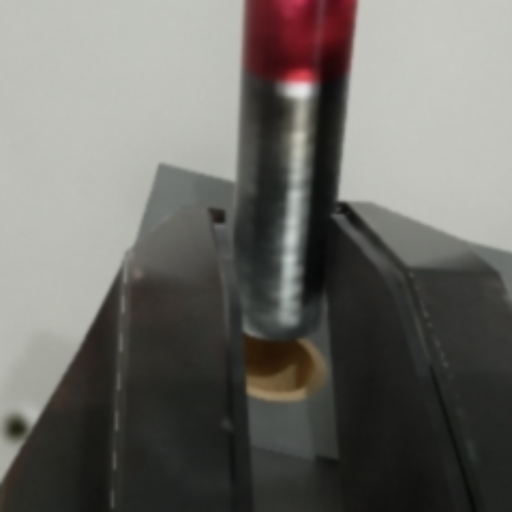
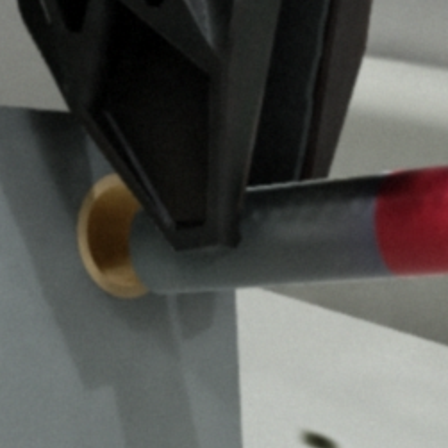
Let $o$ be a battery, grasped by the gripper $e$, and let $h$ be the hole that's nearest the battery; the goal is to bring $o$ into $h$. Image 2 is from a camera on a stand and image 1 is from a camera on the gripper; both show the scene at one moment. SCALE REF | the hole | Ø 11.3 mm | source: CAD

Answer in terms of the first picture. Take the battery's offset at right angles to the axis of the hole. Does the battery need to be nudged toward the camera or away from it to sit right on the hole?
Toward it
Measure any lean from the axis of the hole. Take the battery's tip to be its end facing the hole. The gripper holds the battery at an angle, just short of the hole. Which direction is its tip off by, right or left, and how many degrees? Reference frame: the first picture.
Right, 11.6 degrees
